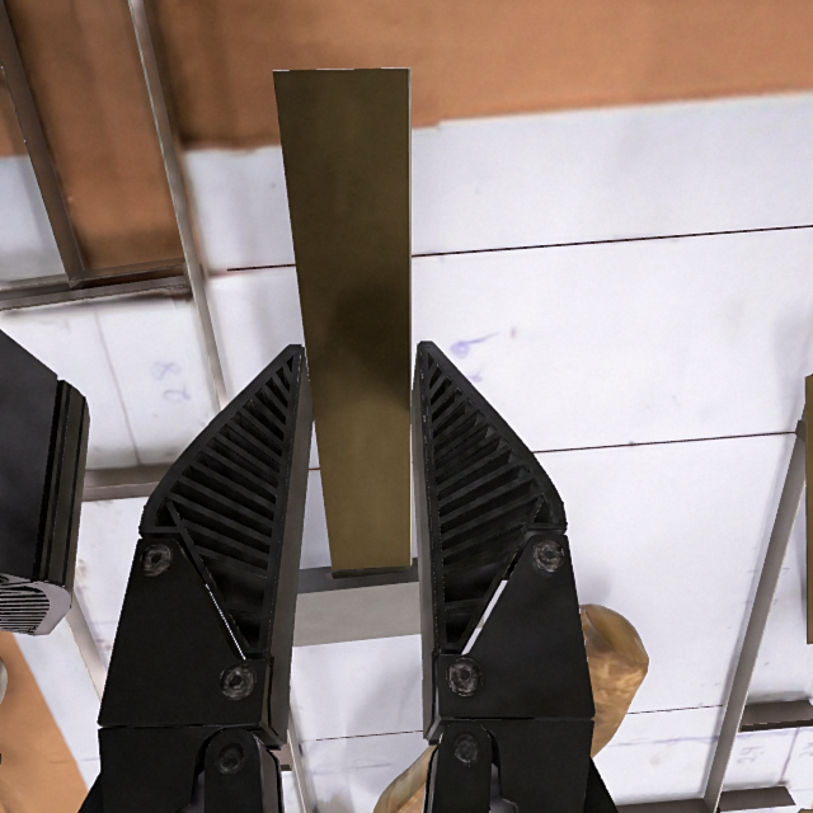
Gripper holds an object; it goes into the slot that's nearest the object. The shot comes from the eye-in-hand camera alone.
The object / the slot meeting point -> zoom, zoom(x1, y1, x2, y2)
zoom(180, 340, 510, 670)
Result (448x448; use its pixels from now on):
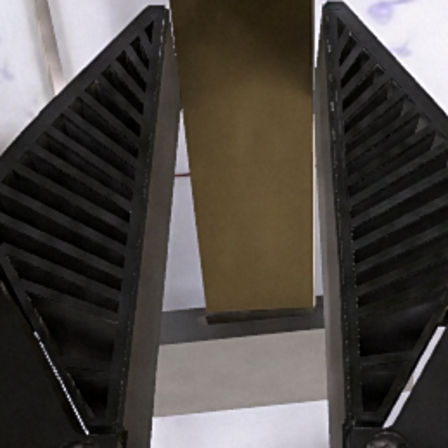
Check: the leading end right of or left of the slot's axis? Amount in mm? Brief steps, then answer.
Leading end at (261, 308), slot at (261, 314)
Gap along the axis ≈ 2.6 mm
Pushed straight in, it lands at (262, 313)
Its miss has a component of 1.3 px right
Scale that way ≈ 4.56 px/mm
Offset = 1.3 / 4.56 = 0.3 mm
So: Right, 0.3 mm
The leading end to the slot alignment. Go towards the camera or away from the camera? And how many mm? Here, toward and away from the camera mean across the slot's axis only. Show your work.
Leading end at (261, 308), slot at (261, 314)
Gap along the axis ≈ 2.6 mm
Pushed straight in, it lands at (262, 313)
Its miss has a component of 1.2 px away from the camera
Scale that way ≈ 4.21 px/mm
Offset = 1.2 / 4.21 = 0.3 mm
So: Towards, 0.3 mm
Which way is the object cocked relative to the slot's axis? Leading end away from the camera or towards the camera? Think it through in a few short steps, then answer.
If it were straight, the object would be seen about 26° from end-on
It's seen about 39° from end-on
Its back end leans 39 - 26 = 13° away from the camera, so its leading end points towards the camera
So: Towards
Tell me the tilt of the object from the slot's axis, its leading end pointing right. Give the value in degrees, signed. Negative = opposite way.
-7
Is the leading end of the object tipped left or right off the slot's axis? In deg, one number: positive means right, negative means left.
-7
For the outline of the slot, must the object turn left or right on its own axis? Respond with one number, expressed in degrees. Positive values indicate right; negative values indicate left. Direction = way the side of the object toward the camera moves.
0
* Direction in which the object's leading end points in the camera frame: [0.01, 0.80, 0.60]
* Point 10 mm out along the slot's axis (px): (256, 294)
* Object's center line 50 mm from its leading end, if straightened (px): (231, 184)
